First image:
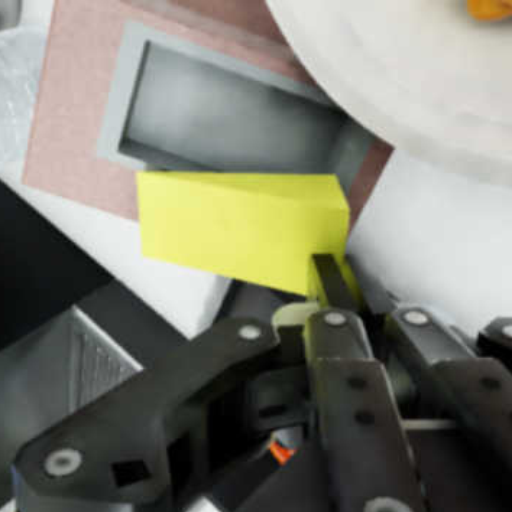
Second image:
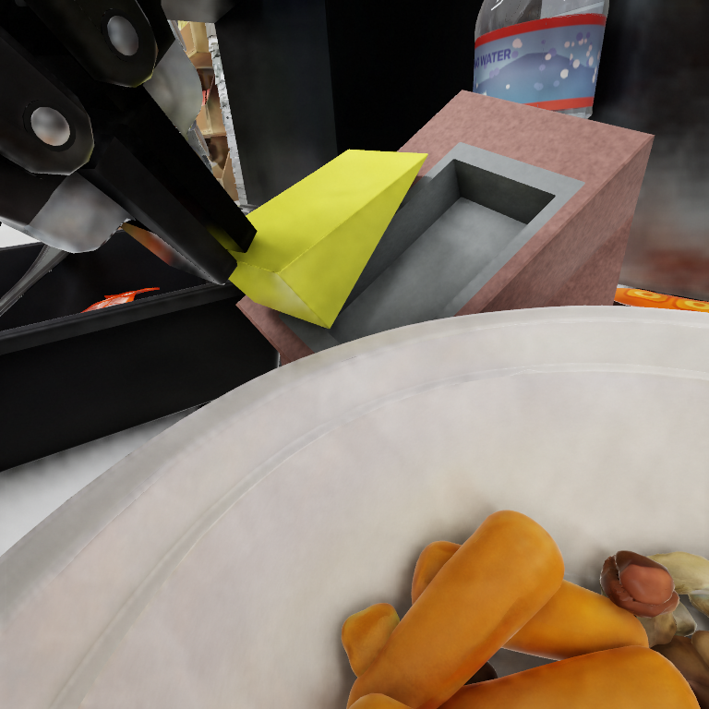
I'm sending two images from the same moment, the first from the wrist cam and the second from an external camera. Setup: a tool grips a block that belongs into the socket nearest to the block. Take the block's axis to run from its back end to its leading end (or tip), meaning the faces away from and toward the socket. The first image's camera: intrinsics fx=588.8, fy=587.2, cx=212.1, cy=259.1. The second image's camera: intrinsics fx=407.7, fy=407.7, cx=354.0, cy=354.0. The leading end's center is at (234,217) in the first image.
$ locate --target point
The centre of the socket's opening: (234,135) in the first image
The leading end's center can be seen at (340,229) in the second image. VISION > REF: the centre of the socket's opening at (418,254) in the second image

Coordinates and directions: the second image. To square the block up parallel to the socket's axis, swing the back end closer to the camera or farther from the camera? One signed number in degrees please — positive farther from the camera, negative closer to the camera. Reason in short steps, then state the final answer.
If it were straight, the block would be seen about 51° from end-on
It's seen about 48° from end-on
Its back end leans 51 - 48 = 3° closer to the camera, so its leading end points farther from the camera
Answer: 3
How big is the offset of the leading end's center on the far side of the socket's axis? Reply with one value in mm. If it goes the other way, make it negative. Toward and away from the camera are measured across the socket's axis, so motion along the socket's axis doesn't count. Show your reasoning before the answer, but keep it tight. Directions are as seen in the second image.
The second image: leading end at (340,229), socket at (418,254)
The first image: leading end at (234,217), socket at (234,135)
Let g be the gap along the axis, d the offset away from the second image's camera, and s the offset to the right in the second image
s ≈ -17.3 mm
In the second image it looks 15.5 mm out along the axis: 0.68 g + 0.73 d + 0.08 s = 15.5
In the first image it looks 3.3 mm across the axis (right is positive): -0.6 d - 0.8 s = 3.3
Solving: g = 6.0 mm, d = 17.6 mm
Answer: 17.6
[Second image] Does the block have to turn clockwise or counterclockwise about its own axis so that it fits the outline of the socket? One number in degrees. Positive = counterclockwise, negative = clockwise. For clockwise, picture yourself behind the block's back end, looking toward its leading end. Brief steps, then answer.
Across its leading end, its midline runs from (289,315) to (386,152)
Matched to the socket, that would run from (269,303) to (410,157)
So it's rolled about 18° counterclockwise
Answer: -18
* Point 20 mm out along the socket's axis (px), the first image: (231,158)
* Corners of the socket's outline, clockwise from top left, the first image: (146,39), (361,117), (312,220), (115,152)
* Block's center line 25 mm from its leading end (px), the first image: (236,254)
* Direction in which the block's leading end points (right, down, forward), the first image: [0.02, -0.48, 0.87]
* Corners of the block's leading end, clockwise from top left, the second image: (348,149), (428,155), (330,330), (254,302)
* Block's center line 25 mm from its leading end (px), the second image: (299,163)
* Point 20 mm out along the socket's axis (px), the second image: (399,200)
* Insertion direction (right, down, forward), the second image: [0.36, 0.45, 0.82]
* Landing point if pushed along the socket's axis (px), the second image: (348,243)
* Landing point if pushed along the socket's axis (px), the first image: (235,209)
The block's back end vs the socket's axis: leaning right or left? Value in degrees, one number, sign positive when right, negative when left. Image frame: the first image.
3
